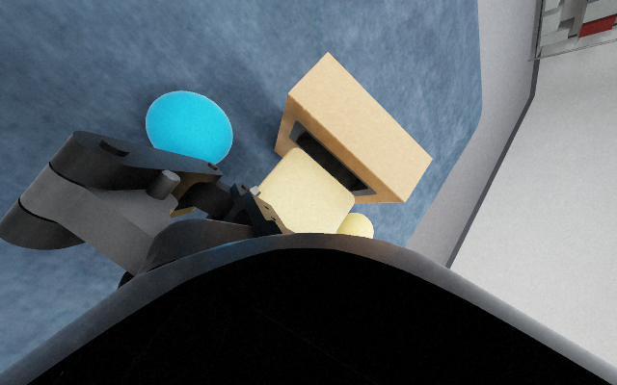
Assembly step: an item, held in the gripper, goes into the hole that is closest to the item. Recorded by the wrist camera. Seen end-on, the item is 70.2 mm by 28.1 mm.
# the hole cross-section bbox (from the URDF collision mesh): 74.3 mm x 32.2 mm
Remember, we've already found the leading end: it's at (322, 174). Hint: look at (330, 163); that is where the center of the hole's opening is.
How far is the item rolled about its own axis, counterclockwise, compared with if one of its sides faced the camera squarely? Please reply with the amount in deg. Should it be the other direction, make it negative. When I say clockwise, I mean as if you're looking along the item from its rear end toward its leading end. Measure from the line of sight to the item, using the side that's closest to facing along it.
-11.5
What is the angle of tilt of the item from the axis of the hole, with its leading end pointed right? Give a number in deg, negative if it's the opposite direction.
-1.0
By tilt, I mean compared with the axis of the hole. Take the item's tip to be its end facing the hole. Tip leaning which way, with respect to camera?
Away from the camera.
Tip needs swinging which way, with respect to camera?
Toward the camera.
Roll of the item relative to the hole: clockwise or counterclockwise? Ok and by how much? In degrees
clockwise, 2.0°
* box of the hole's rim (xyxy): [295, 128, 369, 191]
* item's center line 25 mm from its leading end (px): (305, 196)
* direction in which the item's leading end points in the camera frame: [0.59, -0.77, 0.24]
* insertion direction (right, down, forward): [0.60, -0.77, 0.21]
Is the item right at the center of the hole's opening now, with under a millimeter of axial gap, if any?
no
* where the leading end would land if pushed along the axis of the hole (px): (330, 164)
